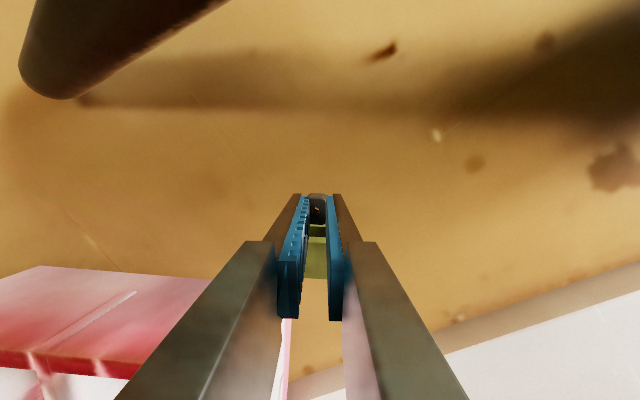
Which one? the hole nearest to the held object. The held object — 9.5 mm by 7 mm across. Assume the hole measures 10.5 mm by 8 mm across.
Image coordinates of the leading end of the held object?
(316, 221)
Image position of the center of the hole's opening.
(316, 231)
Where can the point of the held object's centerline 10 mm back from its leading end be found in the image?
(316, 200)
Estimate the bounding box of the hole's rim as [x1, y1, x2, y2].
[305, 225, 326, 237]
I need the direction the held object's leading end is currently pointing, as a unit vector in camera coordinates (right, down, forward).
[0.00, 0.94, 0.33]
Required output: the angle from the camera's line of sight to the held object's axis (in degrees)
64
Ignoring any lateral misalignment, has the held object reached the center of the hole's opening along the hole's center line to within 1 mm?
no
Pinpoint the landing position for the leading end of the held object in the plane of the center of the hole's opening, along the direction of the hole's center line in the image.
(316, 240)
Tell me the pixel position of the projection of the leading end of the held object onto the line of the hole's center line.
(316, 212)
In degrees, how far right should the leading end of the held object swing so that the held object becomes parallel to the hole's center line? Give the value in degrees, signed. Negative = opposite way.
-1
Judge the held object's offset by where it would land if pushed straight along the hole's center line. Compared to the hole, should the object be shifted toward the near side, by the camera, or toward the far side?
Toward the far side, 6.6 mm.
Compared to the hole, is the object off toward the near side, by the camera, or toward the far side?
Toward the near side, 6.6 mm.
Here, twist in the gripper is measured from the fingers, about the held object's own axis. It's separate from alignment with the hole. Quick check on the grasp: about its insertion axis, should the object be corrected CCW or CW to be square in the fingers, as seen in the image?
CCW
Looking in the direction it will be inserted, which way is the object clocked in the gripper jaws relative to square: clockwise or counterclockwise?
Clockwise
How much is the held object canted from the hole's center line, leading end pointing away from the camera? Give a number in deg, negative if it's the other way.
-13
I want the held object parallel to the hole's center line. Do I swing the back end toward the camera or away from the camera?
toward
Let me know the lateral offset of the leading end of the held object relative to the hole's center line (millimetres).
6.6
